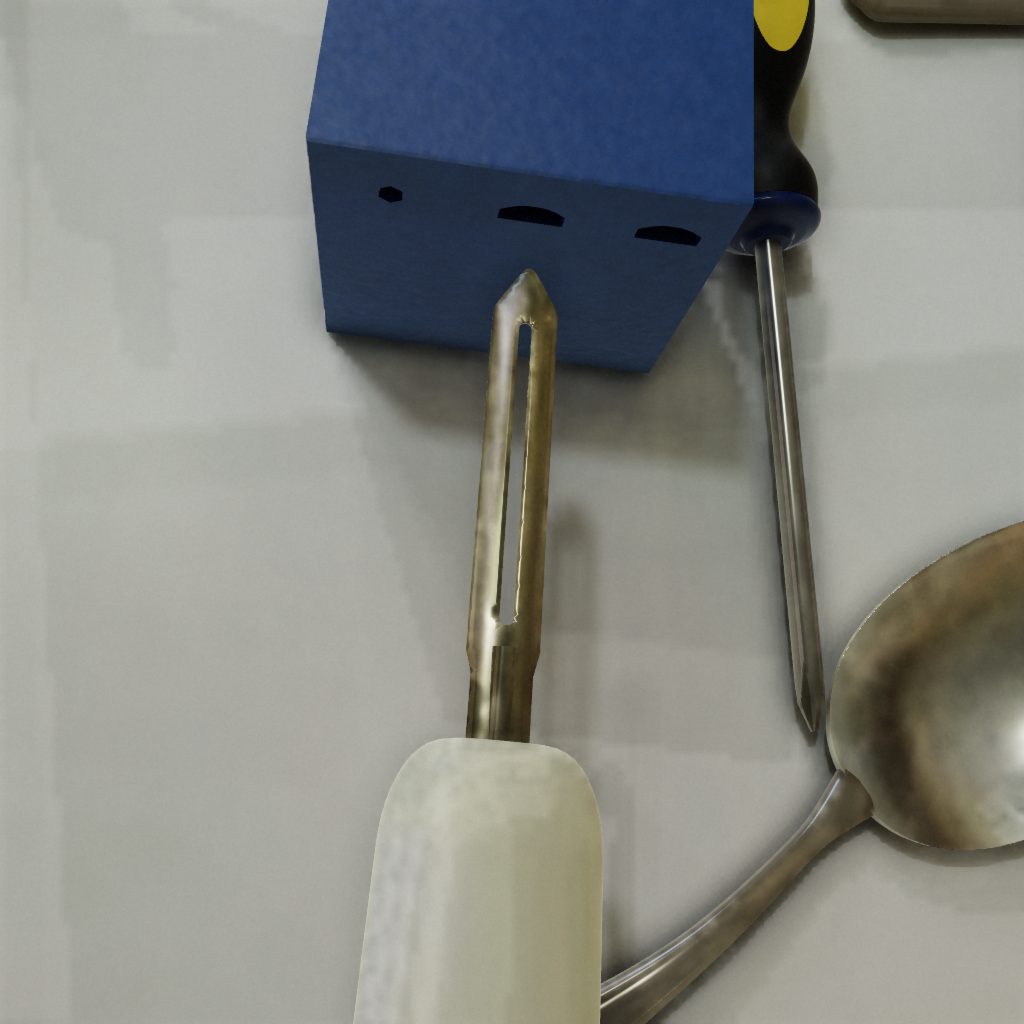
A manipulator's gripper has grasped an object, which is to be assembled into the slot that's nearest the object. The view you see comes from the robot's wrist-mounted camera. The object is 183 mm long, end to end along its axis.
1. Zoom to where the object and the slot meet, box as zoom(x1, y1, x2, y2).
zoom(300, 60, 670, 430)
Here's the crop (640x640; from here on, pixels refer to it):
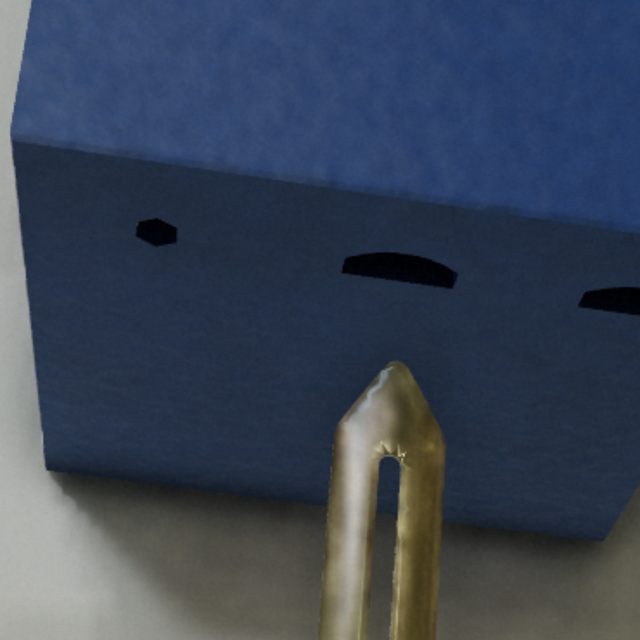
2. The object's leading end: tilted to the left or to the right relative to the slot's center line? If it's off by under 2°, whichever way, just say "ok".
ok
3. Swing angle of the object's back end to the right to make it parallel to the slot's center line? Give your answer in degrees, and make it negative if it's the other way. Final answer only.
0
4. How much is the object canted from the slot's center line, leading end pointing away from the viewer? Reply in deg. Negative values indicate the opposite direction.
0
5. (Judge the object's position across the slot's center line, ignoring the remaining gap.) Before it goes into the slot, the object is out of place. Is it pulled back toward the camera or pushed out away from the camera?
Pulled back
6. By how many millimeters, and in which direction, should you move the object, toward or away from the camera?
2.8 mm away from the camera
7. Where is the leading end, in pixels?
(397, 362)
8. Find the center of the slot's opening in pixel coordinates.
(401, 267)
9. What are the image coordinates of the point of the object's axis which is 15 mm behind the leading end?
(385, 517)
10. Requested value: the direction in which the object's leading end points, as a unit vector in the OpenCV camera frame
[0.07, -0.95, 0.31]
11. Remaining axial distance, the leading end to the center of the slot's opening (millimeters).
11.6 mm
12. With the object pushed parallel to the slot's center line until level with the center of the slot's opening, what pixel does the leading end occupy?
(406, 249)
